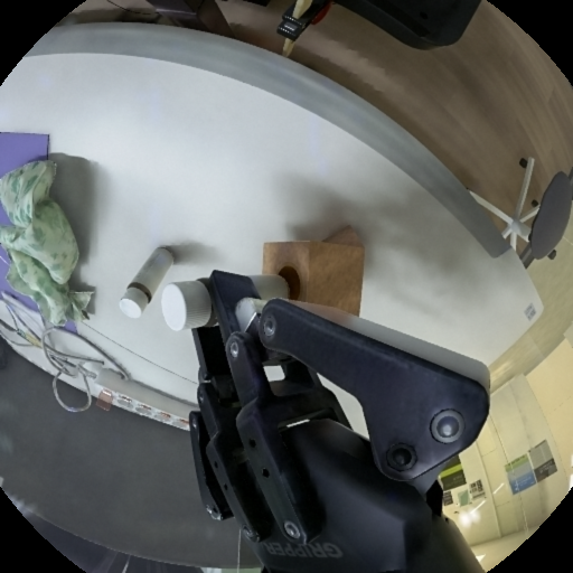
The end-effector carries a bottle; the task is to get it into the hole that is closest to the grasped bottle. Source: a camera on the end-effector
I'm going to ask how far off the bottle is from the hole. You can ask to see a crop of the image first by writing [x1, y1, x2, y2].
[140, 190, 340, 390]
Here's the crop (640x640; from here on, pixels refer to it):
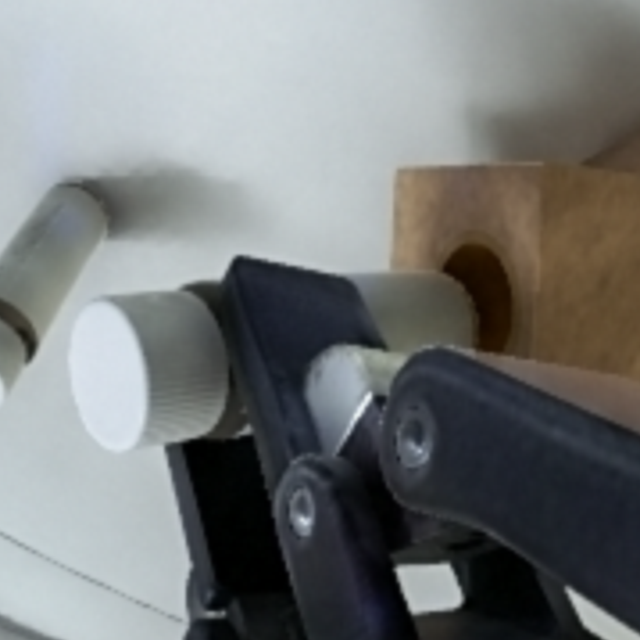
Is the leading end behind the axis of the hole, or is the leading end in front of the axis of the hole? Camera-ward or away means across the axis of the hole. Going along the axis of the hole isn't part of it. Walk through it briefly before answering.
Leading end at (433, 327), hole at (471, 307)
Gap along the axis ≈ 6.2 mm
Pushed straight in, it lands at (458, 325)
Its miss has a component of 14.3 px away from the viewer
Scale that way ≈ 2.8 px/mm
Offset = 14.3 / 2.8 = 5.1 mm
Answer: behind
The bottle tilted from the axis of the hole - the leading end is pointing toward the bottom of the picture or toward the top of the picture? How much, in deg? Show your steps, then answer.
Leading end at (433, 327)
50 mm back along its center line: (253, 353)
If it were straight, that would be at (199, 338)
The difference has a component of 15.2 px toward the bottom of the picture
At about 6.02 px/mm, that's 15.2 / 6.02 = 2.5 mm
Its back end leans asin(2.5 / 50) = 3° that way, so its leading end points toward the top of the picture
Answer: 3° up
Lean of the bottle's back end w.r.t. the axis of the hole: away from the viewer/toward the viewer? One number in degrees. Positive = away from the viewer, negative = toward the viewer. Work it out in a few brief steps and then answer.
If it were straight, the bottle would be seen about 56° from end-on
It's seen about 35° from end-on
Its back end leans 56 - 35 = 21° toward the viewer, so its leading end points away from the viewer
Answer: -21
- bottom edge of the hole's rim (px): (474, 372)
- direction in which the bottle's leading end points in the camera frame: [0.53, -0.06, 0.84]
